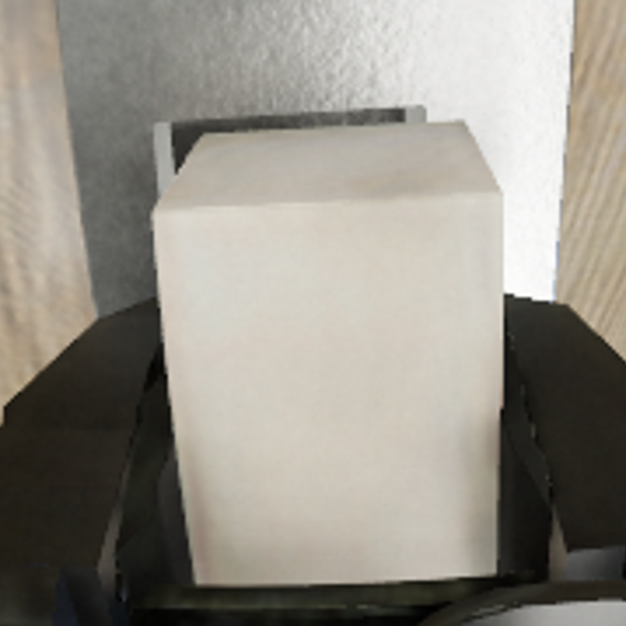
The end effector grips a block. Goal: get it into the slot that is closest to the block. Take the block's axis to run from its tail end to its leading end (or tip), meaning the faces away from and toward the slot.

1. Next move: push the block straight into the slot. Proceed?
Not yet. Tilt the block's tail end 4.3 degrees to the right and 11.8 degrees away from the viewer, pivoting on its leading end. Shift the block 4.8 mm to the left. Then guide it straight in.
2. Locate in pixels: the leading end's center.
(343, 377)
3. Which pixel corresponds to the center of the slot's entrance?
(300, 346)
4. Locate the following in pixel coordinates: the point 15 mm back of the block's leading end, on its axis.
(342, 437)
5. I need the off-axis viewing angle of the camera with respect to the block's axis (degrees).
25.4
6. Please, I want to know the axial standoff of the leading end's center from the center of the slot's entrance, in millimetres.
7.2
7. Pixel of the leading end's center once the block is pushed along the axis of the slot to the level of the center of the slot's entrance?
(338, 343)
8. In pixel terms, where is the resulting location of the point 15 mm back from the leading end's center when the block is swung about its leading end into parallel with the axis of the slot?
(355, 459)
